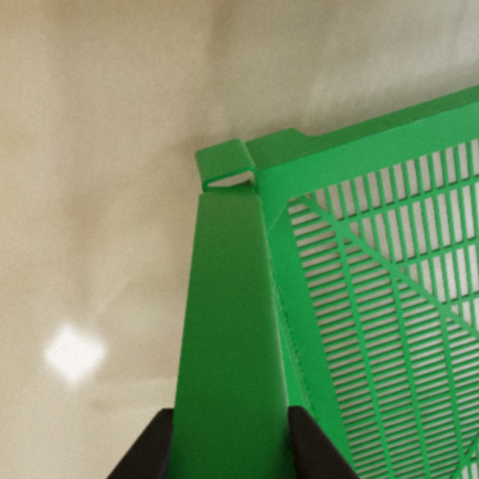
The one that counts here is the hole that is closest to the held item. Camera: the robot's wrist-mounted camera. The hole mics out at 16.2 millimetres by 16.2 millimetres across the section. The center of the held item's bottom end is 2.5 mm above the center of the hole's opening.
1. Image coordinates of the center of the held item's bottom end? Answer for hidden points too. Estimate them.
(230, 208)

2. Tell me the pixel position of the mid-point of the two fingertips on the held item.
(232, 435)

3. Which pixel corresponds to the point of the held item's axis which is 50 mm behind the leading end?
(231, 281)

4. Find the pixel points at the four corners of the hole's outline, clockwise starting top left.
(205, 184), (253, 169), (264, 211), (218, 226)

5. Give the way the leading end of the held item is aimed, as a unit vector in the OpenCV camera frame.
[0.00, -0.38, 0.92]

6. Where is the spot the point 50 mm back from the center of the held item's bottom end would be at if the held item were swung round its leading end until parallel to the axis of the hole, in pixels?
(261, 295)

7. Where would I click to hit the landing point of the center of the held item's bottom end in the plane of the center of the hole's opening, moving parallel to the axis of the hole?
(229, 205)

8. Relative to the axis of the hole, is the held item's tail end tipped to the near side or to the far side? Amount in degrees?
near side, 8 degrees

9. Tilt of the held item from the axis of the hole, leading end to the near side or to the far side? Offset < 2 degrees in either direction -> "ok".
far side

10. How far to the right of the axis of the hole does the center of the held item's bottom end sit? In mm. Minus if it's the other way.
-2.6

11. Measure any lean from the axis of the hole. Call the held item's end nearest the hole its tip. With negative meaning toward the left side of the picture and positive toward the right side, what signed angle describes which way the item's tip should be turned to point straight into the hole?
-7°

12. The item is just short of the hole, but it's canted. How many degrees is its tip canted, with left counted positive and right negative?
-7°

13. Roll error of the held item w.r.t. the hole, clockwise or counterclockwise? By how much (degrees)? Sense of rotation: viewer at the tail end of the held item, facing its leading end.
clockwise, 15 degrees

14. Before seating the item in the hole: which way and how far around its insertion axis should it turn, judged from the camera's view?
counterclockwise 15°

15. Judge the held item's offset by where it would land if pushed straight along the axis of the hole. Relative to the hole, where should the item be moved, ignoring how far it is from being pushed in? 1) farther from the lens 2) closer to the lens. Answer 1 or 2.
2

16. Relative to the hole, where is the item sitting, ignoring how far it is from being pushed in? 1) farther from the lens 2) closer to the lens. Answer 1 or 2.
1
